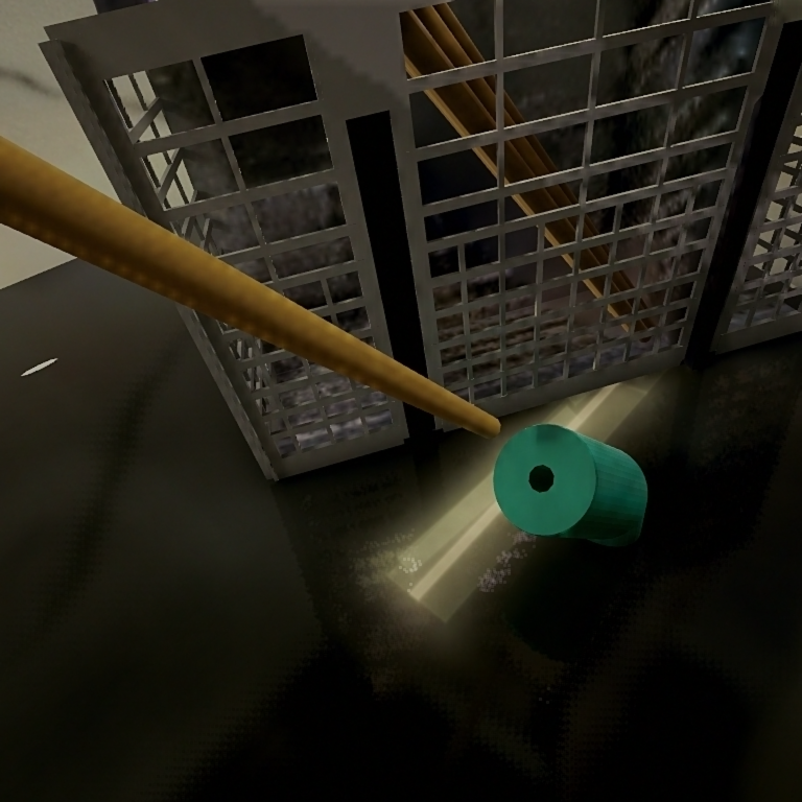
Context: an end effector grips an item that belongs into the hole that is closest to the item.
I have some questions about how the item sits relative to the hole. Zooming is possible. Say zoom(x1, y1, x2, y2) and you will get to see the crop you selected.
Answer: zoom(400, 350, 590, 540)
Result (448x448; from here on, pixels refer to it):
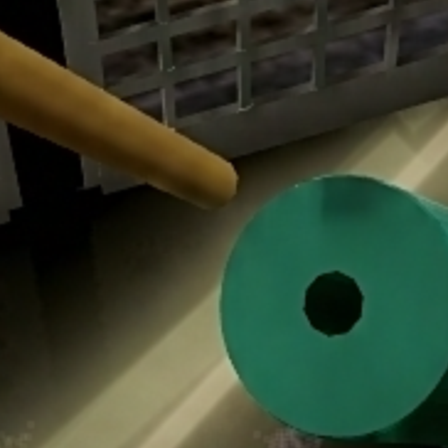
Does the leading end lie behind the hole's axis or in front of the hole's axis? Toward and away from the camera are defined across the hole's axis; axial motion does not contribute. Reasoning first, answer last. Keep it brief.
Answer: Leading end at [218, 186], hole at [333, 303]
Gap along the axis ≈ 14.3 mm
Pushed straight in, it lands at [294, 211]
Its miss has a component of 61.0 px away from the viewer
Scale that way ≈ 9.64 px/mm
Offset = 61.0 / 9.64 = 6.3 mm
=> behind
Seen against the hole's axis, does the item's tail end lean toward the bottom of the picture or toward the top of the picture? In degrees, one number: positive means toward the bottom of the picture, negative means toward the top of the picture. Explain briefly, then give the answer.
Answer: Leading end at [218, 186]
30 mm back along its center line: [27, 90]
If it were straight, that would be at [1, 115]
The difference has a component of 30.7 px toward the top of the picture
At about 14.08 px/mm, that's 30.7 / 14.08 = 2.2 mm
Its tail end leans asin(2.2 / 30) = 4° that way, so its leading end points toward the bottom of the picture
=> -4
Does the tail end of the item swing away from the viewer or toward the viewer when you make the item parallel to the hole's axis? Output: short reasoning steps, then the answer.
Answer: Leading end at [218, 186]
30 mm back along its center line: [27, 90]
If it were straight, that would be at [1, 115]
The difference has a component of 17.3 px toward the viewer
At about 10.5 px/mm, that's 17.3 / 10.5 = 1.6 mm
Its tail end leans asin(1.6 / 30) = 3° that way, so its leading end points away from the viewer
=> away
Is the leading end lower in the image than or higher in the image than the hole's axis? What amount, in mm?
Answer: higher, 7.4 mm
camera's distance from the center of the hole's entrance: 12.5 cm
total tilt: 5°
